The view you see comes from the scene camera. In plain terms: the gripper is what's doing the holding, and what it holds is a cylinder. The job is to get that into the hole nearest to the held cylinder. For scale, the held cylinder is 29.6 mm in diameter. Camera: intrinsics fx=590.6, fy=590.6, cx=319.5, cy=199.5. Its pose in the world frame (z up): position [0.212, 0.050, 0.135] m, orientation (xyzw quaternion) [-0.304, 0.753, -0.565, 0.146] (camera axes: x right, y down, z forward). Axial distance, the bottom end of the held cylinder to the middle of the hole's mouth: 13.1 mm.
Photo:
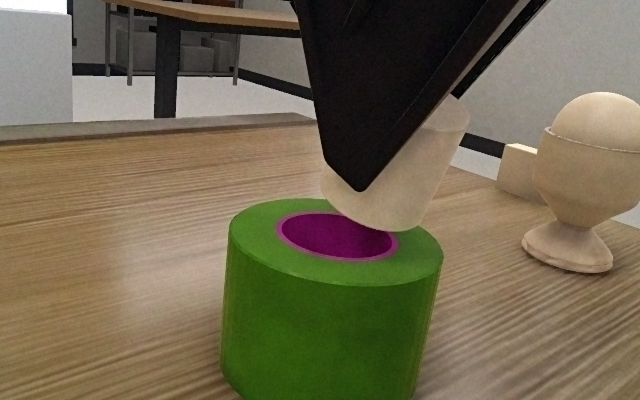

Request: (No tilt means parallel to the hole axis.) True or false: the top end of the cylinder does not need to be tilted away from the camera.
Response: False
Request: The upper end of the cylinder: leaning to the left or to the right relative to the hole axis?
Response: Right
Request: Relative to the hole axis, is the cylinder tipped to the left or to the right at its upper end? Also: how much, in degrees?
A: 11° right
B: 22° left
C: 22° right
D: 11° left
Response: A
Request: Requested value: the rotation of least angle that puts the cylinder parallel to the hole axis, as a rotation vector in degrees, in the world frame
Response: [7, 18, 0]
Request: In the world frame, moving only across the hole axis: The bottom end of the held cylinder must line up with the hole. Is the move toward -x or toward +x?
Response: +x
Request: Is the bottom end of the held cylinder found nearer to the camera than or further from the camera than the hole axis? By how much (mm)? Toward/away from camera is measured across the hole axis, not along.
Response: 2 mm nearer
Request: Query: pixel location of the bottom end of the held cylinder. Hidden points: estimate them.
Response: (371, 196)
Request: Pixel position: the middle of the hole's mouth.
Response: (336, 233)
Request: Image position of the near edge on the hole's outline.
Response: (332, 256)
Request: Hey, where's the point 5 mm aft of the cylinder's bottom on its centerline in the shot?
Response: (377, 181)
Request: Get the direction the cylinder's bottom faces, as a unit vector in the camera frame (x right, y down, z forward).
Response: [-0.28, 0.78, 0.56]
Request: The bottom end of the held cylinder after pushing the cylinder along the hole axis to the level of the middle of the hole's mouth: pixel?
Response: (364, 241)
